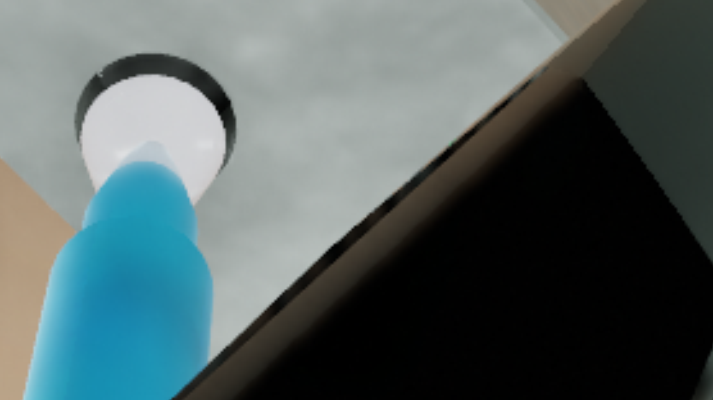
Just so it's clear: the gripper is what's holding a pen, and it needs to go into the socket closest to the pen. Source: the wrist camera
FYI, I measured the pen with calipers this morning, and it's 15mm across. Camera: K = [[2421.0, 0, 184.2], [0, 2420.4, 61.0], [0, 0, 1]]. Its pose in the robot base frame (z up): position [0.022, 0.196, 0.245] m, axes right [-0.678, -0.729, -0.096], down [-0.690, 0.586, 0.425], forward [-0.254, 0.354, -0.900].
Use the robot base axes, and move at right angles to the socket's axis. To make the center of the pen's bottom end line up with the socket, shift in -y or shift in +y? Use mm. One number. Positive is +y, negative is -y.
0
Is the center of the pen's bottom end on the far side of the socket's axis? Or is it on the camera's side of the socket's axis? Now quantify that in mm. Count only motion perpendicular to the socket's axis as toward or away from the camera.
0 mm
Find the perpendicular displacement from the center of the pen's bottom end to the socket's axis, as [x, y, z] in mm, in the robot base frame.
[-0.1, 0.3, 0.0]
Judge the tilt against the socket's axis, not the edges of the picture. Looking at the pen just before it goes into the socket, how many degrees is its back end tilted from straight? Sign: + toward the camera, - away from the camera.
+4°
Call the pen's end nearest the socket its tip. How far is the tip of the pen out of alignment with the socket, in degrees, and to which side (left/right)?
2 degrees, left
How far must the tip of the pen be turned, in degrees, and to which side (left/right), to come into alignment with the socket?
2 degrees, right
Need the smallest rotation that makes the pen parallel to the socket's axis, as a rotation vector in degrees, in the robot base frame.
[-4, 0, 0]
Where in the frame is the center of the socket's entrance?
(155, 126)
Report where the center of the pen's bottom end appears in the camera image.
(154, 134)
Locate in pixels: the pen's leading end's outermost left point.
(88, 119)
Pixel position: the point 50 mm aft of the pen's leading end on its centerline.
(119, 373)
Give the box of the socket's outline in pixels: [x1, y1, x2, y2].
[75, 53, 235, 198]
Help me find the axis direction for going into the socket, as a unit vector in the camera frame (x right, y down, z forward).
[0.10, -0.43, 0.90]
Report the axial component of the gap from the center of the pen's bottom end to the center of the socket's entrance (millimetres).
2 mm
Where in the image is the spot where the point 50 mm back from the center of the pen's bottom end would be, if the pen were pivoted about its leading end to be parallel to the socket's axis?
(91, 398)
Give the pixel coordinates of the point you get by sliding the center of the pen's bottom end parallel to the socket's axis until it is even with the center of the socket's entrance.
(156, 124)
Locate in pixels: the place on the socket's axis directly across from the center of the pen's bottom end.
(153, 136)
